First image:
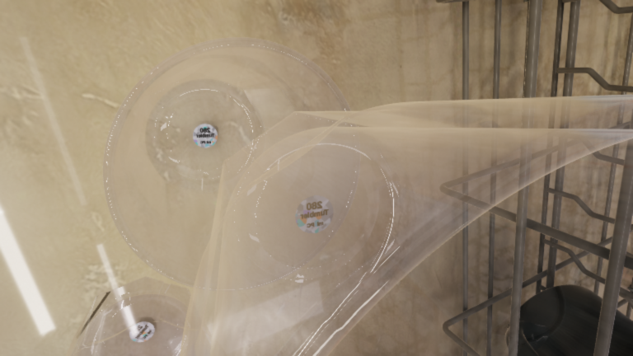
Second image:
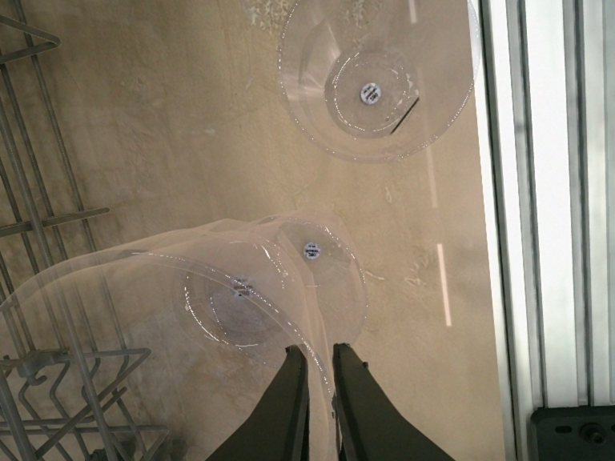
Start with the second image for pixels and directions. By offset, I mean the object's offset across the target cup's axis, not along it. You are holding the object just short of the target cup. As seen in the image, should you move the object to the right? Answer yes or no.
Yes
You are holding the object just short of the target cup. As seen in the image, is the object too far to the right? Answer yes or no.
No
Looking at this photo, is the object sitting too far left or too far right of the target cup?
It's sitting too far left.
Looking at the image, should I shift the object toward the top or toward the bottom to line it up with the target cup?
Shift it toward the bottom of the image.
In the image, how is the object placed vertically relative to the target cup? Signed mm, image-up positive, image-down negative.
+10.6 mm
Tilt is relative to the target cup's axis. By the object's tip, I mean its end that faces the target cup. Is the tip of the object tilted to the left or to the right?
The tip is tilted to the left.
